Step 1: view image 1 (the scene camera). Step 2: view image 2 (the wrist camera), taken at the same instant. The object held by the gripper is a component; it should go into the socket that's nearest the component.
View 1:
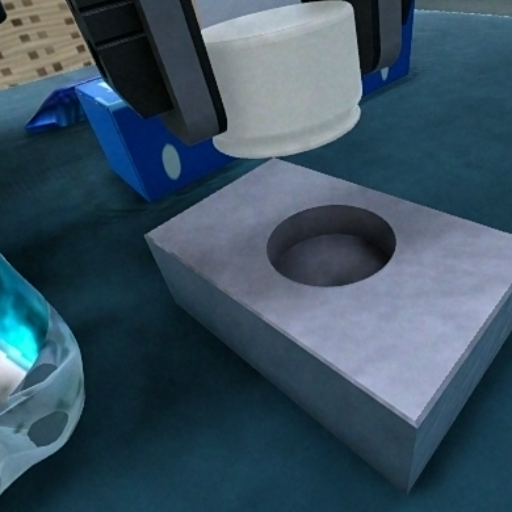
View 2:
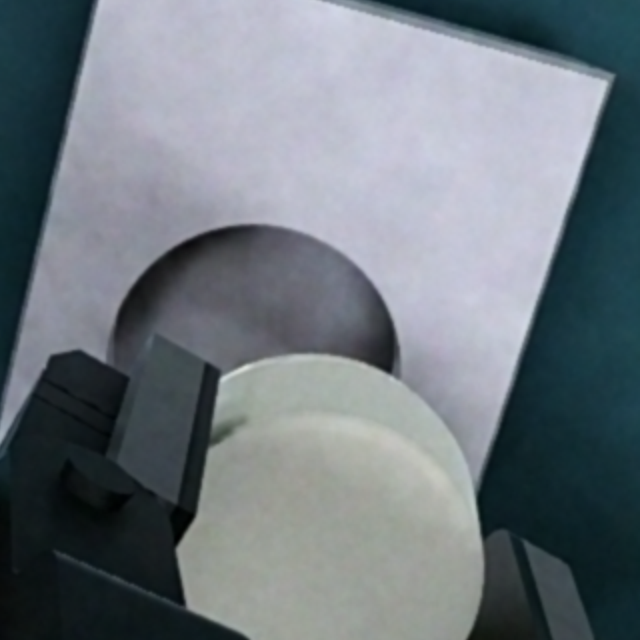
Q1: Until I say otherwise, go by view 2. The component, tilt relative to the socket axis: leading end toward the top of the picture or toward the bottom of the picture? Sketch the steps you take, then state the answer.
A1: Leading end at (307, 503)
10 mm back along its center line: (308, 542)
If it were straight, that would be at (309, 537)
The difference has a component of 5.5 px toward the bottom of the picture
At about 10.48 px/mm, that's 5.5 / 10.48 = 0.5 mm
Its tail end leans asin(0.5 / 10) = 3° that way, so its leading end points toward the top of the picture
Answer: Up

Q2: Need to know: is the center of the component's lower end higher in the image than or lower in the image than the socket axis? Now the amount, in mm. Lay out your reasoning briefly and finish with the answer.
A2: Leading end at (307, 503), socket at (253, 372)
Gap along the axis ≈ 33.1 mm
Pushed straight in, it lands at (300, 415)
Its miss has a component of 42.5 px toward the bottom of the picture
Scale that way ≈ 8.63 px/mm
Offset = 42.5 / 8.63 = 4.9 mm
Answer: Lower, 4.9 mm
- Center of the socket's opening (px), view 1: (329, 240)
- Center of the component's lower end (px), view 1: (285, 125)
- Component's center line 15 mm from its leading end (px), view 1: (270, 44)
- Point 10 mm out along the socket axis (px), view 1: (326, 209)
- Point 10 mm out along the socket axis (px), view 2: (252, 394)
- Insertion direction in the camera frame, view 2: [0.02, -0.33, 0.95]
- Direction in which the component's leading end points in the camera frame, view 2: [0.03, -0.38, 0.93]
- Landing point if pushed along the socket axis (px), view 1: (303, 249)
